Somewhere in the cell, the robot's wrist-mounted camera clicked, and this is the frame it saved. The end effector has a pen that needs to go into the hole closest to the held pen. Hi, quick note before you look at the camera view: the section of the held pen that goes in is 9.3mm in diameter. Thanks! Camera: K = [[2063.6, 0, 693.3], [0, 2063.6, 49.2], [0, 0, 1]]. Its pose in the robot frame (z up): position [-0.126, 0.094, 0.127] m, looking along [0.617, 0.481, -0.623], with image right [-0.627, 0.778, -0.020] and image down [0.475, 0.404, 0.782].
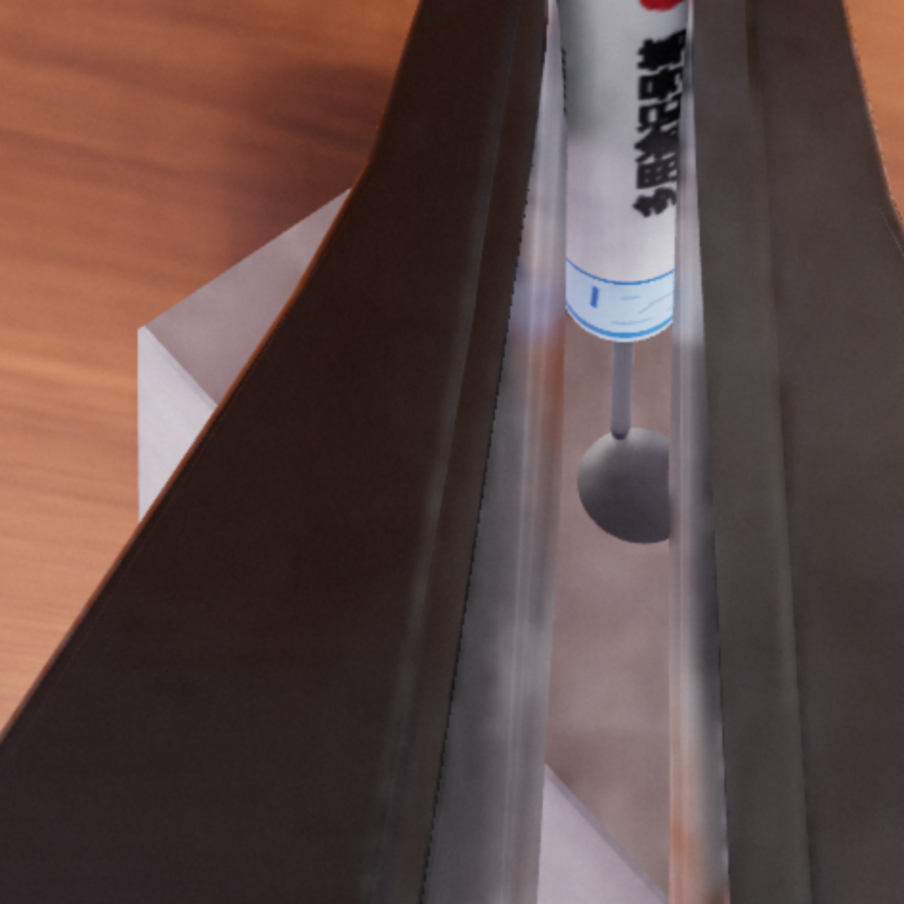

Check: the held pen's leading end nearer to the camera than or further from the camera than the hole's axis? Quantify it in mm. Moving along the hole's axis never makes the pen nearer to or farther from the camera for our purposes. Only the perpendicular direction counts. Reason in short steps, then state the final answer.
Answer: Leading end at (620, 435), hole at (639, 484)
Gap along the axis ≈ 14.1 mm
Pushed straight in, it lands at (591, 510)
Its miss has a component of 41.5 px nearer to the camera
Scale that way ≈ 10.31 px/mm
Offset = 41.5 / 10.31 = 4.0 mm
So: Nearer, 4.0 mm
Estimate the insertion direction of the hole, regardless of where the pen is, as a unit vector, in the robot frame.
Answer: [0.89, 0.46, 0.00]
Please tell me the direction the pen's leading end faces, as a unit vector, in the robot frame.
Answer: [0.80, 0.59, -0.02]
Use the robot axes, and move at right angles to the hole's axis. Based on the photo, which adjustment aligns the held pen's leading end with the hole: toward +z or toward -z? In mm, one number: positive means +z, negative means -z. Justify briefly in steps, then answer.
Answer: Move to the right ≈ 3.1 mm, along [-0.43, 0.85, 0.30]
Move further from the camera ≈ 4.0 mm, along [-0.14, 0.26, -0.95]
z: 3.1 × 0.3 + 4.0 × -0.95 = -2.9 mm
So: -2.9
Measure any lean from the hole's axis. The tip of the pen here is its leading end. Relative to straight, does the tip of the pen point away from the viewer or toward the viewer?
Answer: away
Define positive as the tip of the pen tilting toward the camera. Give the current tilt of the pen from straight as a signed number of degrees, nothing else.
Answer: -4
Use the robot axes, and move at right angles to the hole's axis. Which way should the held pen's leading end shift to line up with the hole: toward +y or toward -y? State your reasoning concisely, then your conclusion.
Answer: Move to the right ≈ 3.1 mm, along [-0.43, 0.85, 0.30]
Move further from the camera ≈ 4.0 mm, along [-0.14, 0.26, -0.95]
y: 3.1 × 0.85 + 4.0 × 0.26 = 3.7 mm
So: +y
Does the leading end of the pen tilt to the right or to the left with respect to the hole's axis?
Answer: Right
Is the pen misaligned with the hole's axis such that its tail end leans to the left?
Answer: Yes
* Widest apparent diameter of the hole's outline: 126 px
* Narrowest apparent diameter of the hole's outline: 112 px
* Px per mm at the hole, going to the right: 11.3
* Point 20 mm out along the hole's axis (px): (684, 375)
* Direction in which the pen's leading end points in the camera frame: [-0.04, 0.61, 0.79]
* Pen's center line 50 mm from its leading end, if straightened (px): (759, 70)
